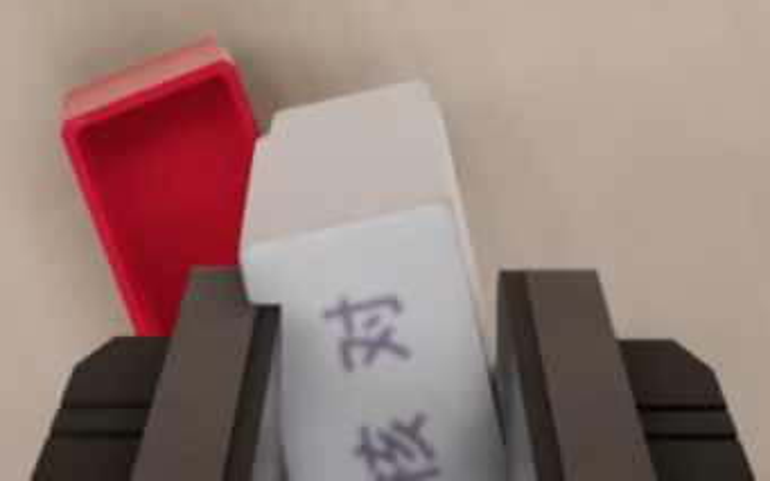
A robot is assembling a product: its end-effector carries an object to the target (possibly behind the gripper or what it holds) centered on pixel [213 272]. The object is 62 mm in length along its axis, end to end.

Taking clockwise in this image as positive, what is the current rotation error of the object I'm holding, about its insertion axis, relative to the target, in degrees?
+8°
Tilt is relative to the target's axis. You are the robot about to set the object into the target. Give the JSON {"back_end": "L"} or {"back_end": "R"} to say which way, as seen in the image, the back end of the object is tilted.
{"back_end": "L"}
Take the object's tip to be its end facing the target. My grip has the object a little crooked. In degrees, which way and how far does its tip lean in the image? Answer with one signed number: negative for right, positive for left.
-7°
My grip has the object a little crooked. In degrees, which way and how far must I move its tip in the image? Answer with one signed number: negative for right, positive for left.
7°
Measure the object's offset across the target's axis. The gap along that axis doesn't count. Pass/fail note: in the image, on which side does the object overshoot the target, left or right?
Right
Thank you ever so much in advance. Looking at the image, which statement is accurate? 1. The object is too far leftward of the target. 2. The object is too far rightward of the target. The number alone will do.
2
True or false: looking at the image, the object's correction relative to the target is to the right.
False
